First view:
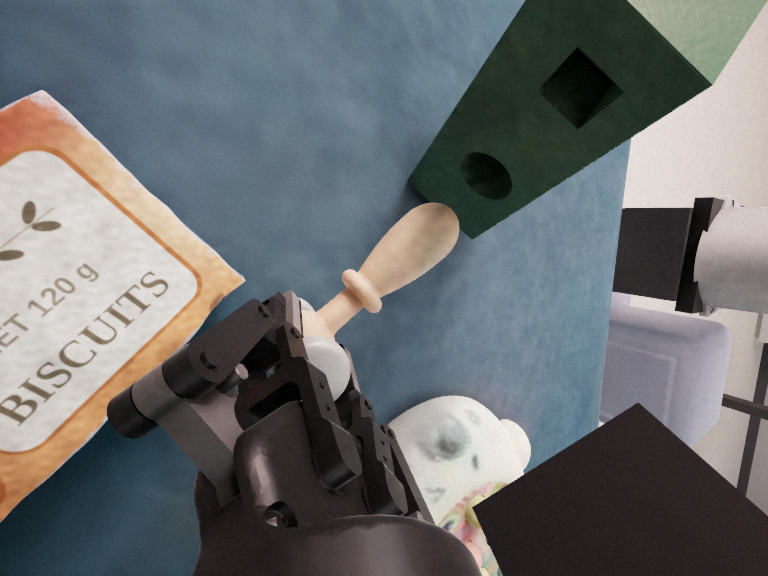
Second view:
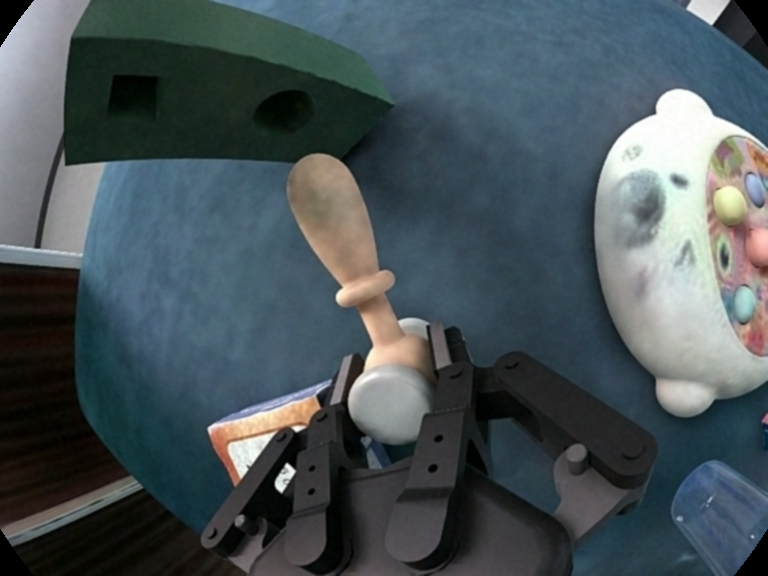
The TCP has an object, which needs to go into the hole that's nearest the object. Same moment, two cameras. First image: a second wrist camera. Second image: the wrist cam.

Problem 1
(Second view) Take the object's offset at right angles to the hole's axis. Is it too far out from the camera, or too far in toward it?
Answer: Too far out from the camera, 4.2 mm.

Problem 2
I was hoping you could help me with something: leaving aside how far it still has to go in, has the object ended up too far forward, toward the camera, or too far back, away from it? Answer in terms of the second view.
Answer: back

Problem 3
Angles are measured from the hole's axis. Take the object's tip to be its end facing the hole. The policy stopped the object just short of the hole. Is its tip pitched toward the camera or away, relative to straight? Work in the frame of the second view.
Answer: Its tip is pitched toward the camera.

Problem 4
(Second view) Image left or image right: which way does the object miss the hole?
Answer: Image right

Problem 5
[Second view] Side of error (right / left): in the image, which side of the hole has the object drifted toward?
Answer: Right

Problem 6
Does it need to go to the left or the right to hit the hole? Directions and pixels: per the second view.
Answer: left
